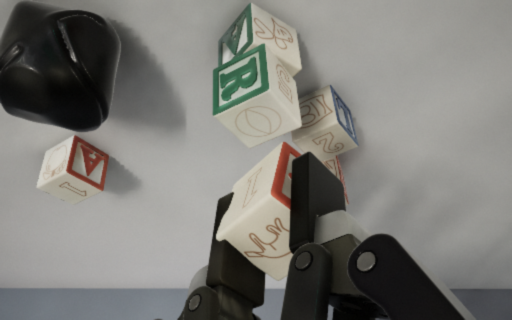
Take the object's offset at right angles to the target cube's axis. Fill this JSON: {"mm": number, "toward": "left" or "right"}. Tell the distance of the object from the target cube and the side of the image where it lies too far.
{"mm": 9.4, "toward": "right"}
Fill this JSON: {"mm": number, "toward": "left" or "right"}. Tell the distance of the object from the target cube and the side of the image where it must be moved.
{"mm": 9.4, "toward": "left"}
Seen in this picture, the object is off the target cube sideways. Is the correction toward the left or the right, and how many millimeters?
Toward the left, 9.4 mm
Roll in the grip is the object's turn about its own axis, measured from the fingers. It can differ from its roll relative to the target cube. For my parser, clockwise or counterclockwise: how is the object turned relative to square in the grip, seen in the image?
counterclockwise
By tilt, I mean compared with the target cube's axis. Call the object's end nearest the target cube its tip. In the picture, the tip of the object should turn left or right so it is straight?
left
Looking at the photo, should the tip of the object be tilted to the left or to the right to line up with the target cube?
To the left.
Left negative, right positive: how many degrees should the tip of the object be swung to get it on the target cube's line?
-12°
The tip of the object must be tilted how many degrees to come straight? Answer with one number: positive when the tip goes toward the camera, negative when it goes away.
+18°
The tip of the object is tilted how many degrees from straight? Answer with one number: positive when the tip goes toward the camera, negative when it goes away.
-18°
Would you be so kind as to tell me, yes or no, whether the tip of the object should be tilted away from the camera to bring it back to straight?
No
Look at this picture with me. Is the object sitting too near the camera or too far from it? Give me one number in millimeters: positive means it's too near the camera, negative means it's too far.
+8.1 mm
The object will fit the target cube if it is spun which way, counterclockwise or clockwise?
clockwise
